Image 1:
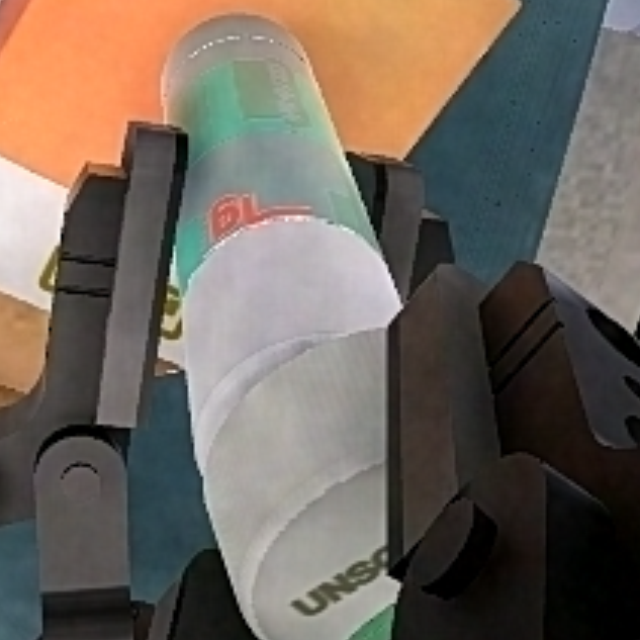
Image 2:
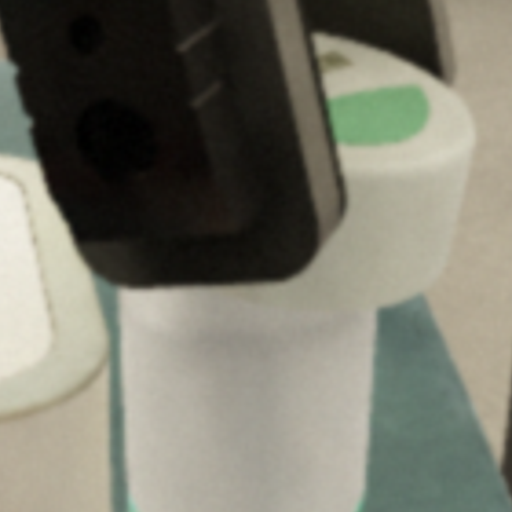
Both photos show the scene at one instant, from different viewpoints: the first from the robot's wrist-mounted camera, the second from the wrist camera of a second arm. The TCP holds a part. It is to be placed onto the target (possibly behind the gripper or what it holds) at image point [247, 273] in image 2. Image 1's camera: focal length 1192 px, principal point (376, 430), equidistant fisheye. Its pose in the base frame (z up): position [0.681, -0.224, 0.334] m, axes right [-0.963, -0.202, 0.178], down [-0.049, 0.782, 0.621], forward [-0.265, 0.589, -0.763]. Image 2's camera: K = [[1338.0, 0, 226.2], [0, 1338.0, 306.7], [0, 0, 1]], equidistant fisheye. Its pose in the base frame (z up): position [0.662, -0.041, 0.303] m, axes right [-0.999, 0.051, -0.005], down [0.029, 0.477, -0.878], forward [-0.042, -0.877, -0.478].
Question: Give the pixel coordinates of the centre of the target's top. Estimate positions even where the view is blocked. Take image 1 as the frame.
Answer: (320, 445)
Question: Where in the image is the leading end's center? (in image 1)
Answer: (367, 455)
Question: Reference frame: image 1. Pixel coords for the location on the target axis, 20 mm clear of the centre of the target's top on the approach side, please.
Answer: (353, 593)
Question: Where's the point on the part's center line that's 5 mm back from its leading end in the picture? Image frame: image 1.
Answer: (383, 493)
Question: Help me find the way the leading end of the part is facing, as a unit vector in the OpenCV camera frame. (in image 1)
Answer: [-0.31, -0.68, 0.67]
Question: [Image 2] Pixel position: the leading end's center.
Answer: (283, 221)
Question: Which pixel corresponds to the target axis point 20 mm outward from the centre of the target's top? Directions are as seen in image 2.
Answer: (248, 71)
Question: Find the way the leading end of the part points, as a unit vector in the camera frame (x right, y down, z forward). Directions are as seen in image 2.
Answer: [-0.15, 0.83, 0.53]
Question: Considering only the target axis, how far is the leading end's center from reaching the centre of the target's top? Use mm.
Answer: 4 mm
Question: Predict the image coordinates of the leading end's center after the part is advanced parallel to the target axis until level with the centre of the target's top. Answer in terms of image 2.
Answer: (282, 261)
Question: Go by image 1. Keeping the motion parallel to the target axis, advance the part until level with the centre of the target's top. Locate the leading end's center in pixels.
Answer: (359, 428)
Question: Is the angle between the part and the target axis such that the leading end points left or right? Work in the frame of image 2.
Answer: left
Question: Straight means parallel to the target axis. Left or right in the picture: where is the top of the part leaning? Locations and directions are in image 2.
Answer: Right
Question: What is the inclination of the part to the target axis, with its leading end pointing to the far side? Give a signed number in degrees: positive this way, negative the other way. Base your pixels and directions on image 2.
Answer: 4
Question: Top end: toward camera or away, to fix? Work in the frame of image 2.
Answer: away
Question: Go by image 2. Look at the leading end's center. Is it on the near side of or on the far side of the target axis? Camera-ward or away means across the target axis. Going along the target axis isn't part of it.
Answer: far side
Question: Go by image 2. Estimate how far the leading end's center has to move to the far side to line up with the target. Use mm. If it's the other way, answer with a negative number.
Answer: -3
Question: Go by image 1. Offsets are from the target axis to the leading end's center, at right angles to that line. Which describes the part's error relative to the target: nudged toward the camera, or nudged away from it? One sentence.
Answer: It's nudged toward the camera.
